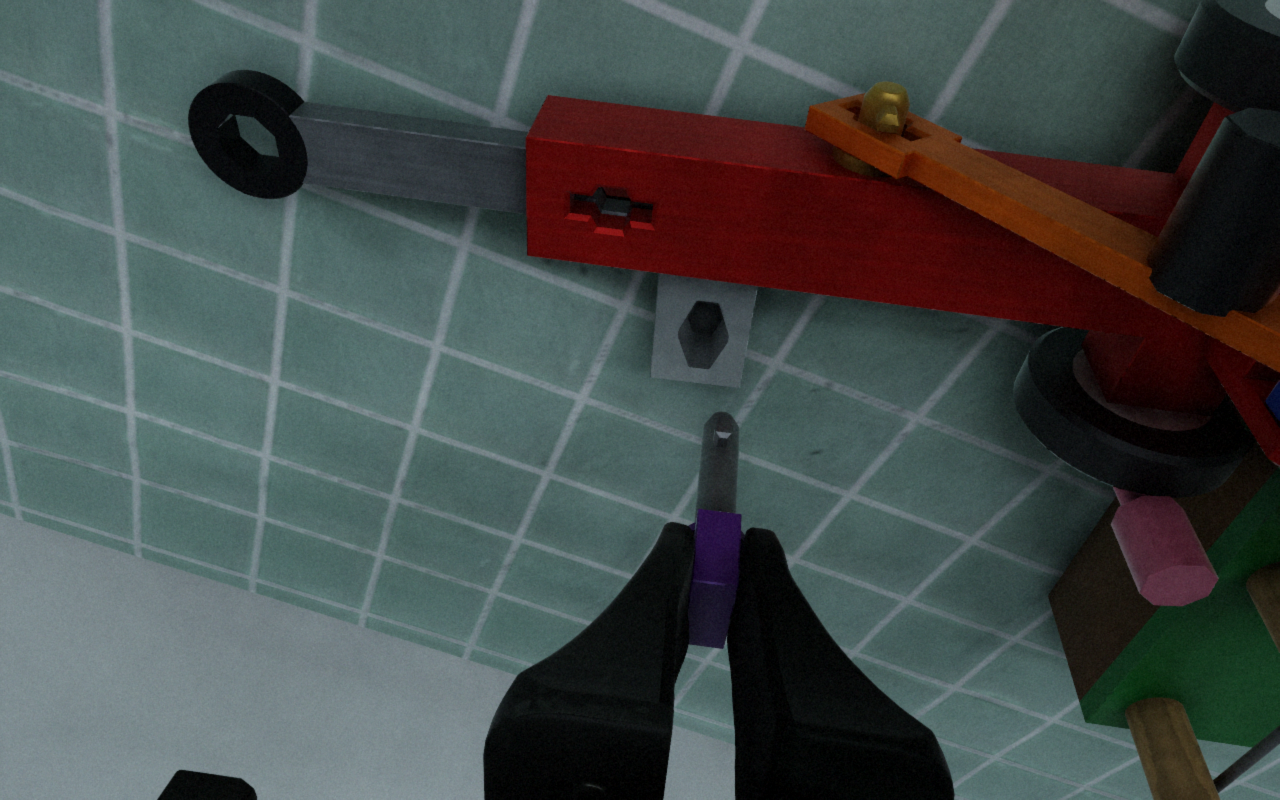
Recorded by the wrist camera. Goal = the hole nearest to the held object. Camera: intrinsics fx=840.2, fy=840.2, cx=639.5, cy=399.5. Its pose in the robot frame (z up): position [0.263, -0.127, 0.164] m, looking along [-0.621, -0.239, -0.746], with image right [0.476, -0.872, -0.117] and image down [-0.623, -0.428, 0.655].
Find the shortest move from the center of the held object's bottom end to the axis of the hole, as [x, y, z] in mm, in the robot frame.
[10.3, 12.7, 0.0]

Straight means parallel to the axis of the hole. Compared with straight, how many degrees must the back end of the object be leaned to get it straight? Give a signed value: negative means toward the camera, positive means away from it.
-3°

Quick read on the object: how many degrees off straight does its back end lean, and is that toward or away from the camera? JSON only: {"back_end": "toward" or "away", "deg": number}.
{"back_end": "away", "deg": 3}

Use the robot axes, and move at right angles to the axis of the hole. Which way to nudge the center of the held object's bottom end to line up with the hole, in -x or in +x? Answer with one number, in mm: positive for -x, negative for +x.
-10

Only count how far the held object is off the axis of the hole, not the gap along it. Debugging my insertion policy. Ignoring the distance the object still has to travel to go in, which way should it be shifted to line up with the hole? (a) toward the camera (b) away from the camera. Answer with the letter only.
a

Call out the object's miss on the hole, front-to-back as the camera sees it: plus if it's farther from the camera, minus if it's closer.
+15 mm

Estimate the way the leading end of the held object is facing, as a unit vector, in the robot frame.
[0.05, 0.03, -1.00]

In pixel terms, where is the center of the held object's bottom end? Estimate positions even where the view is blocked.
[722, 415]

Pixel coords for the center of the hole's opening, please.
[703, 336]

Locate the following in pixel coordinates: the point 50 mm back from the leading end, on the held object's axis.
[710, 588]

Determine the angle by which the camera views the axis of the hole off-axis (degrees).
37 degrees

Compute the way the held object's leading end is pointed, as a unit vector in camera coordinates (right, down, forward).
[0.12, -0.70, 0.71]

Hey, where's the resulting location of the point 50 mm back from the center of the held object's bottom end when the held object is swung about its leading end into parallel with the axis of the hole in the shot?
[711, 580]

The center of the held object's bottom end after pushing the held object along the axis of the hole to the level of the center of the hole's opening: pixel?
[724, 384]
